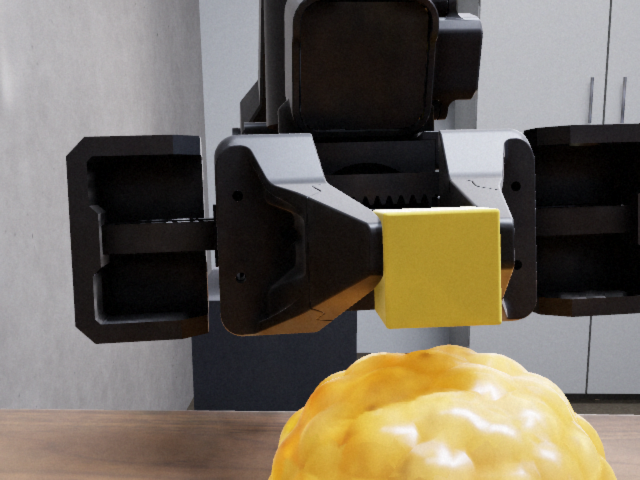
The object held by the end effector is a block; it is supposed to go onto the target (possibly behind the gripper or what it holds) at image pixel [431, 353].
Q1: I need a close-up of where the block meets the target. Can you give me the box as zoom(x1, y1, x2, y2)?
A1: zoom(310, 130, 550, 370)
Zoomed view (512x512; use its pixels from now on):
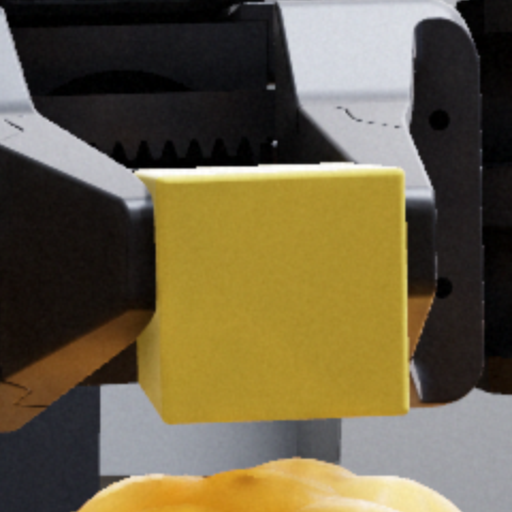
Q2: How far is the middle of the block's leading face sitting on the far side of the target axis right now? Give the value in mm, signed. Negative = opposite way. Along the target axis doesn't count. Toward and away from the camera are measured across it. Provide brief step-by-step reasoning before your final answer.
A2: Lower end at (264,400), target at (259,476)
Gap along the axis ≈ 9.4 mm
Pushed straight on, it lands at (263,485)
Its miss has a component of 8.7 px to the near side
Scale that way ≈ 3.08 px/mm
Offset = 8.7 / 3.08 = 2.8 mm
Final answer: -2.8
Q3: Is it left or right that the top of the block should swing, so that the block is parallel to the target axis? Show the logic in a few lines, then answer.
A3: Lower end at (264,400)
20 mm back along its center line: (260,212)
If it were straight, that would be at (269,215)
The difference has a component of 9.0 px left
At about 9.66 px/mm, that's 9.0 / 9.66 = 0.9 mm
Its top leans asin(0.9 / 20) = 3° that way, so its lower end points right
Final answer: Right
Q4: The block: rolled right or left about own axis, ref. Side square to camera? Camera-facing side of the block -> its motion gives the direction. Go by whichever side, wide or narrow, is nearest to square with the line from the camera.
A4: Right
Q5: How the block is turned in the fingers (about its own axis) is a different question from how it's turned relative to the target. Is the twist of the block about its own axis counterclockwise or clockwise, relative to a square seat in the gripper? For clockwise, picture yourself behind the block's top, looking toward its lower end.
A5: Clockwise
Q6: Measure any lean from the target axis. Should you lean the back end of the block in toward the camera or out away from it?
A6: toward
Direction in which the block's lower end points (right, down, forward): [0.03, 1.00, 0.06]
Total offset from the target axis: 2.8 mm
